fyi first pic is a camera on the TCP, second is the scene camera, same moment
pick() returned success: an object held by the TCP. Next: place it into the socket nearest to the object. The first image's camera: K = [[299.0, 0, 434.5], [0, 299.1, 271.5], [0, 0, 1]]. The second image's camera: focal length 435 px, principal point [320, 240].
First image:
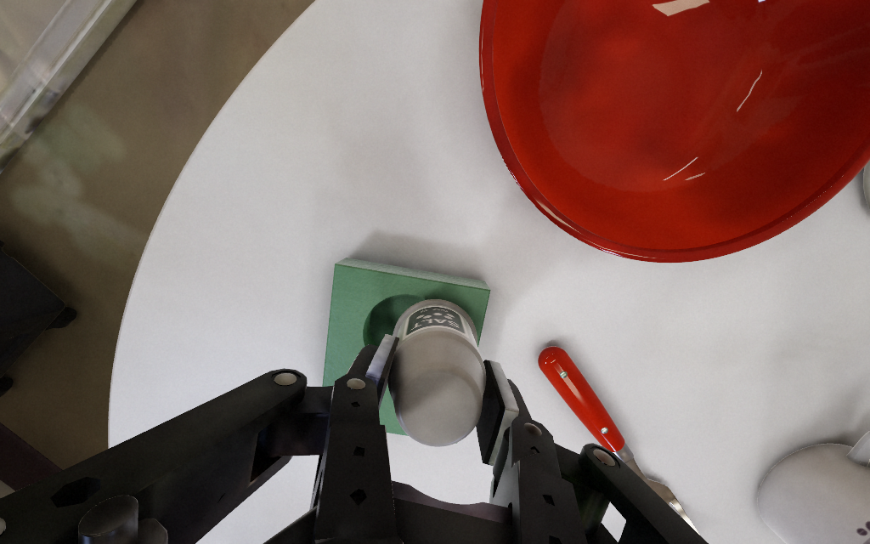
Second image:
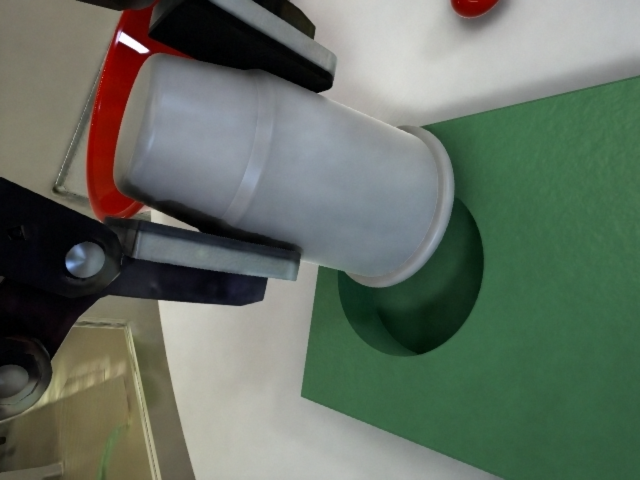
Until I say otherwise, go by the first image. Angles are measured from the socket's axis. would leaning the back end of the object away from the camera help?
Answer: yes
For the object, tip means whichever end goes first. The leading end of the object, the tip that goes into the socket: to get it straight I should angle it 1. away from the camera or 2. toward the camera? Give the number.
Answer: 2
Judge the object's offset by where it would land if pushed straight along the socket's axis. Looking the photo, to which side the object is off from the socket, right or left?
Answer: Right
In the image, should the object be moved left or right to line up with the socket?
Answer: Left
